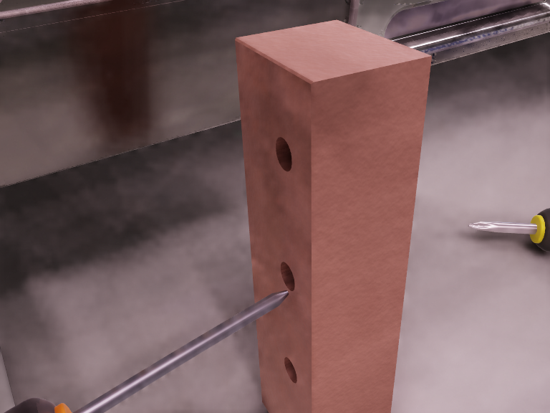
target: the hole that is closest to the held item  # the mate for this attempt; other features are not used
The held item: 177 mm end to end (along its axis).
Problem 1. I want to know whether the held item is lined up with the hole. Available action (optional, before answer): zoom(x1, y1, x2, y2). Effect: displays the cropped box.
zoom(170, 220, 330, 380)
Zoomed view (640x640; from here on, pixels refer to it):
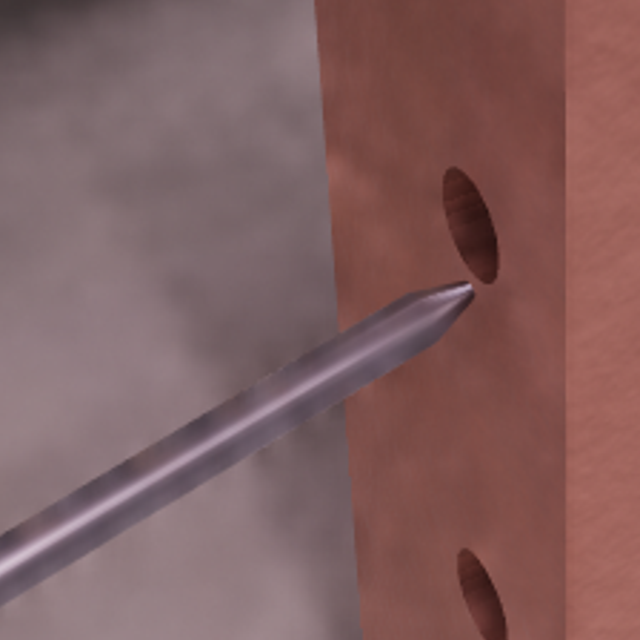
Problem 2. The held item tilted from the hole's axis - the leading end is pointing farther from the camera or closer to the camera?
Closer
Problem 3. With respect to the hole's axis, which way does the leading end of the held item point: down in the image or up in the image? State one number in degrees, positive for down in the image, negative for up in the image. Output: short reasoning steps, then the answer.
Leading end at (470, 288)
30 mm back along its center line: (130, 498)
If it were straight, that would be at (104, 427)
The difference has a component of 76.3 px down in the image
At about 14.05 px/mm, that's 76.3 / 14.05 = 5.4 mm
Its back end leans asin(5.4 / 30) = 10° that way, so its leading end points up in the image
Final answer: -10
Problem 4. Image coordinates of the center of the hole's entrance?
(470, 225)
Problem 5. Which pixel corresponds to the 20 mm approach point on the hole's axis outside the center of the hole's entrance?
(235, 311)
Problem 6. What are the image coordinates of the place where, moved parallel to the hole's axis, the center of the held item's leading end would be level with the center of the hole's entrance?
(496, 278)
